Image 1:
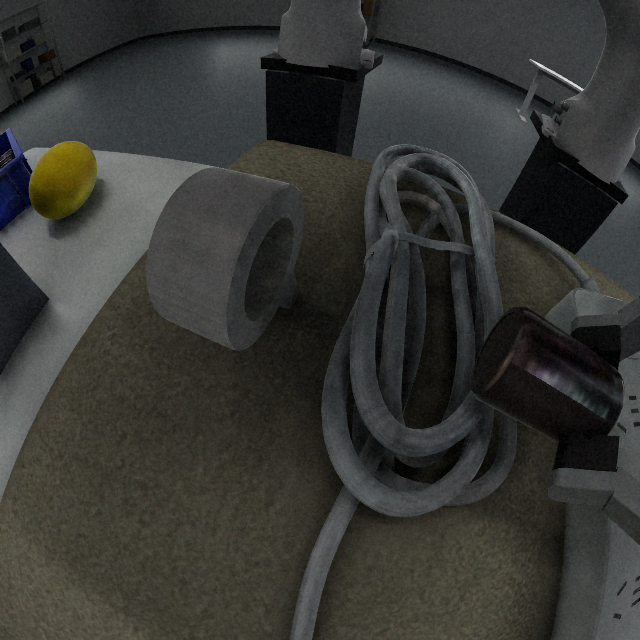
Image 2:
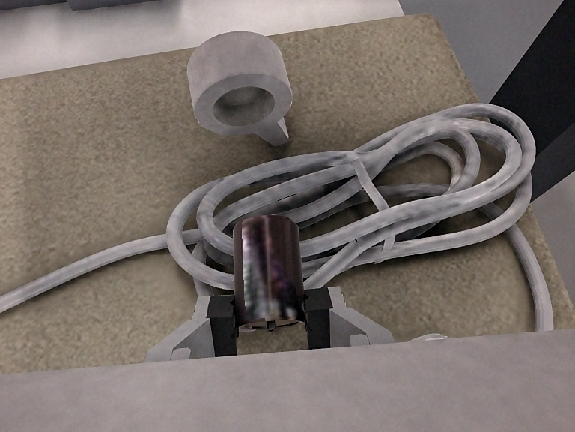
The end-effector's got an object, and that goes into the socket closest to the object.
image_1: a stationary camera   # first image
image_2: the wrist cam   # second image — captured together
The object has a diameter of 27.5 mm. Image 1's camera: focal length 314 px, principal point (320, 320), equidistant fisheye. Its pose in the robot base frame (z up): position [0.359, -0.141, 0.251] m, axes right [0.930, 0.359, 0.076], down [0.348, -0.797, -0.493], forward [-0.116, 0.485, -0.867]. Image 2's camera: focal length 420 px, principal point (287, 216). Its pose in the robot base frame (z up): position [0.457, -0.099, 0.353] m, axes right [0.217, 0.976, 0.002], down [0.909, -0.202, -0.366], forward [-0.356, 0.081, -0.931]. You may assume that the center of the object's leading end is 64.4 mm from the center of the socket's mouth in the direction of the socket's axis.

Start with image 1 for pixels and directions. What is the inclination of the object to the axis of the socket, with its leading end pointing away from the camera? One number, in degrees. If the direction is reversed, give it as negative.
5

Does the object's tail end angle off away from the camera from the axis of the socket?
No

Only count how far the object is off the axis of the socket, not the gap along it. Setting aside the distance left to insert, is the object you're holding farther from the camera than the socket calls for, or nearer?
Nearer

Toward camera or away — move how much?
5.5 mm away from the camera.

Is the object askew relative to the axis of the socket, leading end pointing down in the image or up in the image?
Up

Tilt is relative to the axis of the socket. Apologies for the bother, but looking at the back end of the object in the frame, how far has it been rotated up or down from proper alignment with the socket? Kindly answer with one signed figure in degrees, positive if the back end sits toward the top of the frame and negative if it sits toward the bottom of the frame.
-7°
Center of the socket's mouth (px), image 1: (271, 270)
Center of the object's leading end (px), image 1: (495, 349)
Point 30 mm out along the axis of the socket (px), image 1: (373, 306)
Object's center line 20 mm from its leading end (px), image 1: (549, 381)
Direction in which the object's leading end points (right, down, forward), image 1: [-0.87, -0.46, 0.19]
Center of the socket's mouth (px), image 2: (244, 107)
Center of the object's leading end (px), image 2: (265, 226)
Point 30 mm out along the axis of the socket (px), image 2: (256, 160)
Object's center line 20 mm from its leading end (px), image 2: (268, 272)
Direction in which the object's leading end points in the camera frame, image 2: [-0.07, -0.93, 0.37]
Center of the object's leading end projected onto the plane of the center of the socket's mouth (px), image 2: (238, 101)
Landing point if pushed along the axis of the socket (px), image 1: (266, 264)
